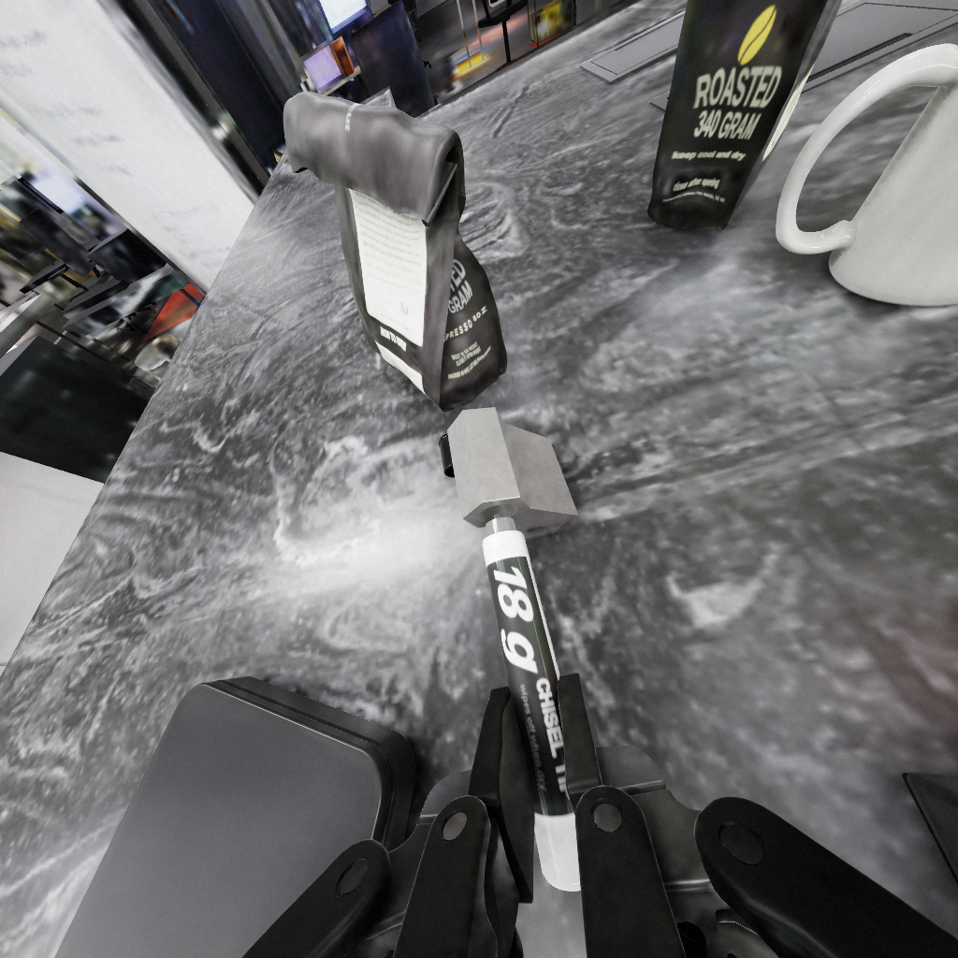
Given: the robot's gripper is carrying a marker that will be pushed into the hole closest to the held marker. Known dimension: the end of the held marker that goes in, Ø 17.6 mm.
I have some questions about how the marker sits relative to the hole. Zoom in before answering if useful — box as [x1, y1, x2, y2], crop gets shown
[340, 430, 580, 670]
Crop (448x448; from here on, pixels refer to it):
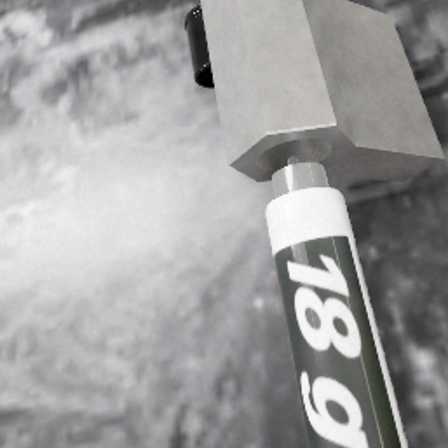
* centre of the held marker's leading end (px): [293, 155]
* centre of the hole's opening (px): [294, 156]
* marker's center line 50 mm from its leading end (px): [347, 398]
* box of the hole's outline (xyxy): [256, 138, 331, 172]
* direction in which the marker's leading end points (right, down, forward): [-0.17, -0.85, 0.49]
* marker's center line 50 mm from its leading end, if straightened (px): [349, 398]
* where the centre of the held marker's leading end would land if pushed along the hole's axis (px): [292, 148]
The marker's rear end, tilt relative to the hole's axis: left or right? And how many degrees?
0 degrees
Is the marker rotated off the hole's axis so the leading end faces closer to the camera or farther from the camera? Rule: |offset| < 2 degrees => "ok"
ok
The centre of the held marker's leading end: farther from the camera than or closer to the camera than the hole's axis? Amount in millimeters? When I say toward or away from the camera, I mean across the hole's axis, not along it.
closer, 5 mm
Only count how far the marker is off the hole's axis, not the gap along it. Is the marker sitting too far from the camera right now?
No
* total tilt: 1 degree
